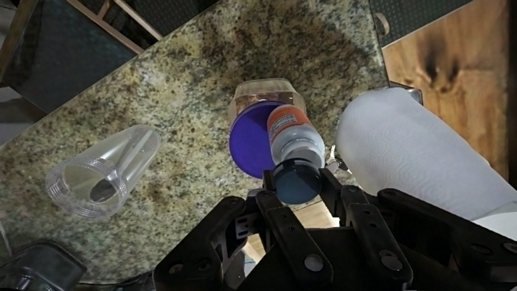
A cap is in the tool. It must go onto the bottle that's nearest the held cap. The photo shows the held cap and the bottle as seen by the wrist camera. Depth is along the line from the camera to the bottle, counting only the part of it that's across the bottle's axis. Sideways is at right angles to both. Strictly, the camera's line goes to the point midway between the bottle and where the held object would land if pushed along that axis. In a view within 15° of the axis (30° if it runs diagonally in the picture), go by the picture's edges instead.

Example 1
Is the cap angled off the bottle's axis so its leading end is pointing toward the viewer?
Yes

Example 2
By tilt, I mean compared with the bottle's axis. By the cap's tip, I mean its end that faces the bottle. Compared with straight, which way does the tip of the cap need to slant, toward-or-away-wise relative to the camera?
Away from the camera

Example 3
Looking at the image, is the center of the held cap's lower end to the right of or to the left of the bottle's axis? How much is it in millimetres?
10.0 mm left

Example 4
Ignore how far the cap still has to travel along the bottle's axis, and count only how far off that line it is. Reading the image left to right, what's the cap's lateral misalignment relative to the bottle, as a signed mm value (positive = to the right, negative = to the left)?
-10.0 mm

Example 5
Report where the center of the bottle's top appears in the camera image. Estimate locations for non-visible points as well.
(303, 165)

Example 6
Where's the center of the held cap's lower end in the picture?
(294, 176)

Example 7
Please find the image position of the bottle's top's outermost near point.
(297, 147)

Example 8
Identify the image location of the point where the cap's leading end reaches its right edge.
(317, 169)

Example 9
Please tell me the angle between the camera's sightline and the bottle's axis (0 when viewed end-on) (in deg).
34

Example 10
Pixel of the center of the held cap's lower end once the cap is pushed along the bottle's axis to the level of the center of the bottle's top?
(292, 169)
